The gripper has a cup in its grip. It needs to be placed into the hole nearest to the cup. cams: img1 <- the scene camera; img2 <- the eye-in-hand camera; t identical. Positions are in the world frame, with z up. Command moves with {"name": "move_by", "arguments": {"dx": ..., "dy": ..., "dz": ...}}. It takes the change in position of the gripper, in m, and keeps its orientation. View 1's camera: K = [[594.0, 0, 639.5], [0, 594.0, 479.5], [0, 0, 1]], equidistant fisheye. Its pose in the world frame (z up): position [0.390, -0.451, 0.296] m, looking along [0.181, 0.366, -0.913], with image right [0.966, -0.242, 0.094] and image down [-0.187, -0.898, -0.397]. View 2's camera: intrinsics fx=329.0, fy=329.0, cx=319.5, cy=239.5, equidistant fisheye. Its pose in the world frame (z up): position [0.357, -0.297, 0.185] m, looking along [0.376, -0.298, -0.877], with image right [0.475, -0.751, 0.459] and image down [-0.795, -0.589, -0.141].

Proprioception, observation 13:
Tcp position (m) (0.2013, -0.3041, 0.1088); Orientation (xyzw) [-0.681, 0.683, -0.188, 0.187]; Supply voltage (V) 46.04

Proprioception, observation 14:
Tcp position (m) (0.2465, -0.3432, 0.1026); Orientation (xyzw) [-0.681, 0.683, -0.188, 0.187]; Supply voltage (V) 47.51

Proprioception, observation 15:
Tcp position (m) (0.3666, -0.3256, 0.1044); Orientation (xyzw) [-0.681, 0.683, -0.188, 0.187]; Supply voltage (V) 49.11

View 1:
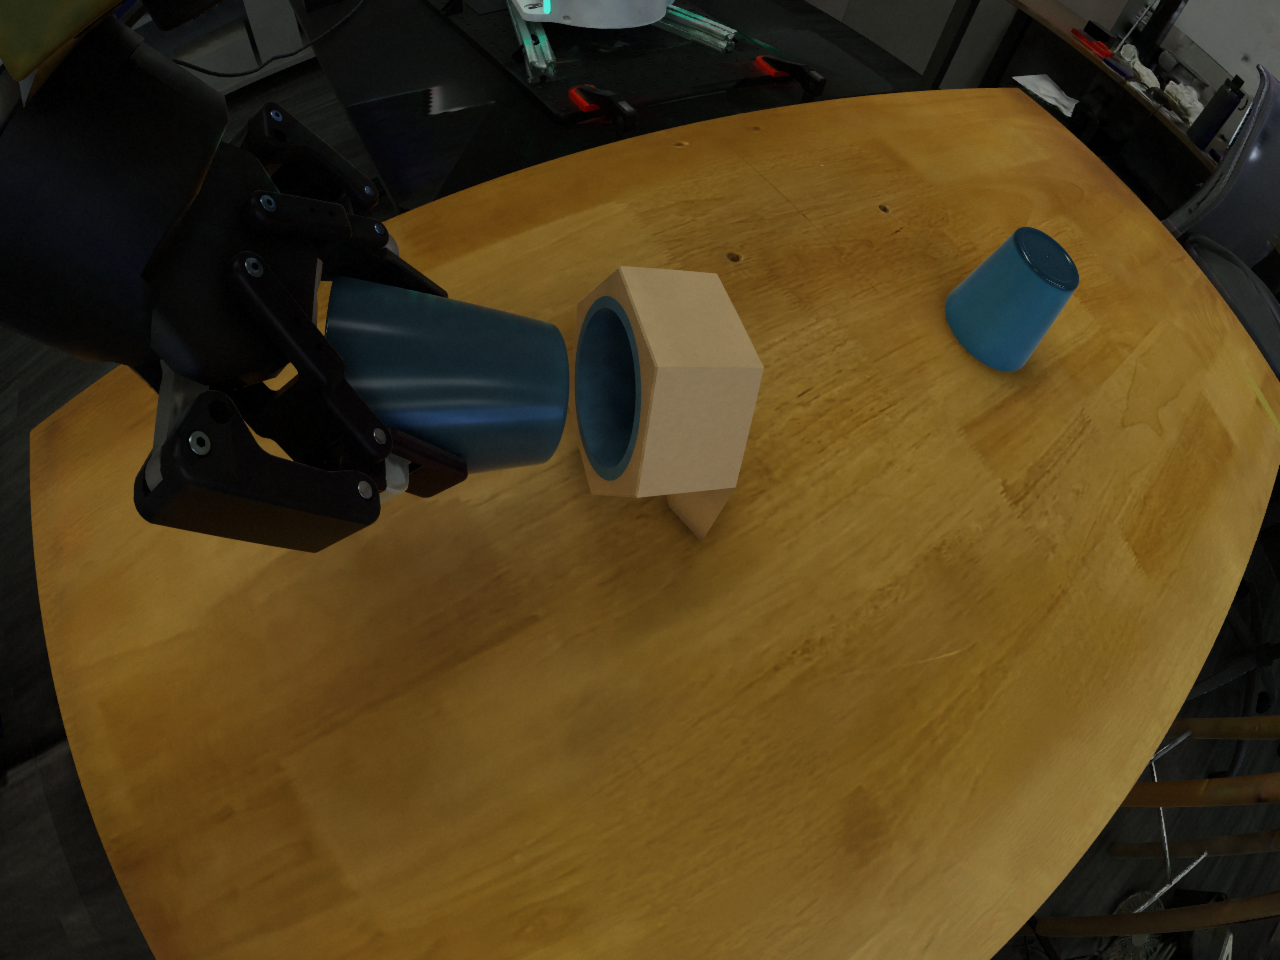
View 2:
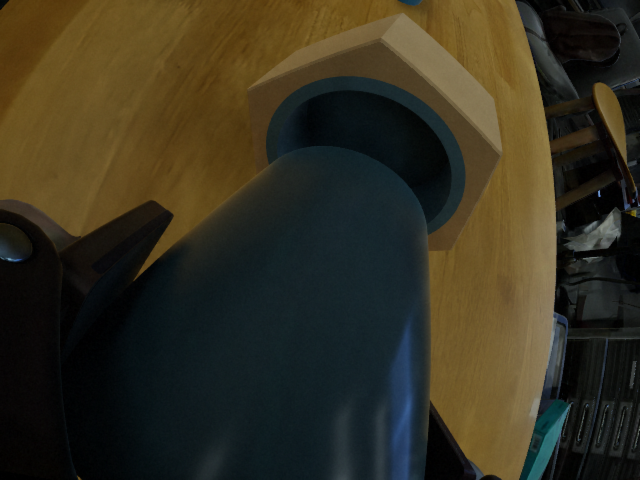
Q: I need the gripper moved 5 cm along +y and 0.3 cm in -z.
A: {"name": "move_by", "arguments": {"dx": 0.0000, "dy": 0.0500, "dz": -0.0030}}

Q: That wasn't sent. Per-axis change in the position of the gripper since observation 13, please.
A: (0.1653, -0.0215, -0.0044)

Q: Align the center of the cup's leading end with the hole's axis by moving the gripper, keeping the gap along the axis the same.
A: {"name": "move_by", "arguments": {"dx": 0.0003, "dy": 0.0006, "dz": 0.0013}}
